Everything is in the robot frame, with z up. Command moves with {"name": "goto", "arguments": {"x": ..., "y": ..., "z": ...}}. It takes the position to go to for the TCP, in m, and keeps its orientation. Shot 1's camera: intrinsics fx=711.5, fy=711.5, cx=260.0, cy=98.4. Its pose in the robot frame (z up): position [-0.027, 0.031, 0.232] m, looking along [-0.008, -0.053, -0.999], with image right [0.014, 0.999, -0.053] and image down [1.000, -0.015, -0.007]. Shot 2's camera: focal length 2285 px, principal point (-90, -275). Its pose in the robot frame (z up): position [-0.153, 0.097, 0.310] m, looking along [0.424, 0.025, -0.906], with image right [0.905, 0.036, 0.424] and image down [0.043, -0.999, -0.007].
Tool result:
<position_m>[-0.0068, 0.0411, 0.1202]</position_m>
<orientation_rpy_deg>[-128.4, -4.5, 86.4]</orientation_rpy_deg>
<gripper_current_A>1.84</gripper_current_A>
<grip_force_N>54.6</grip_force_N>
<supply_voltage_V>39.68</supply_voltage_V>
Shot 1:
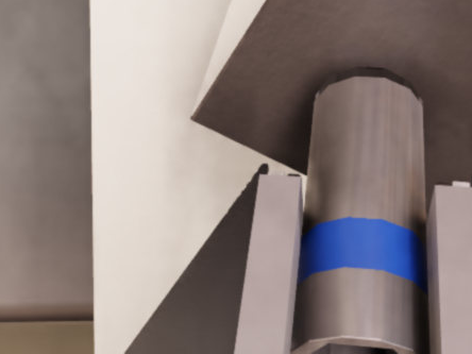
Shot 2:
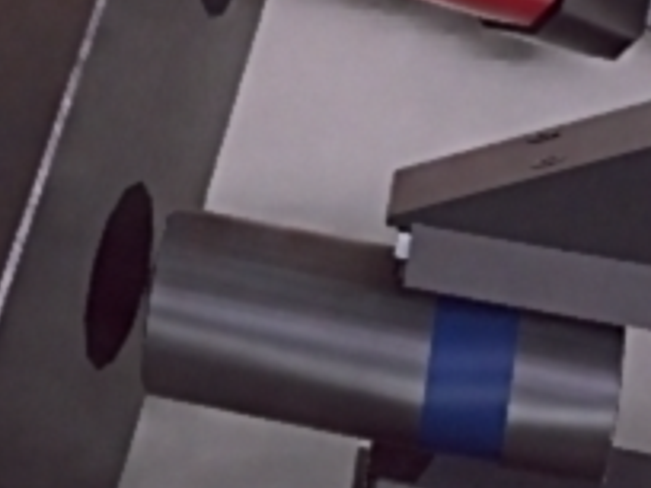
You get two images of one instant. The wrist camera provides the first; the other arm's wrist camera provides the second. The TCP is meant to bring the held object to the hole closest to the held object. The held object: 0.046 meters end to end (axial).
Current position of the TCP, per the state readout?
[-0.0068, 0.0411, 0.1202]
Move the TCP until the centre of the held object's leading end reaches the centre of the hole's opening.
{"name": "goto", "arguments": {"x": -0.0071, "y": 0.0419, "z": 0.1125}}
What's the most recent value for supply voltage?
39.68 V
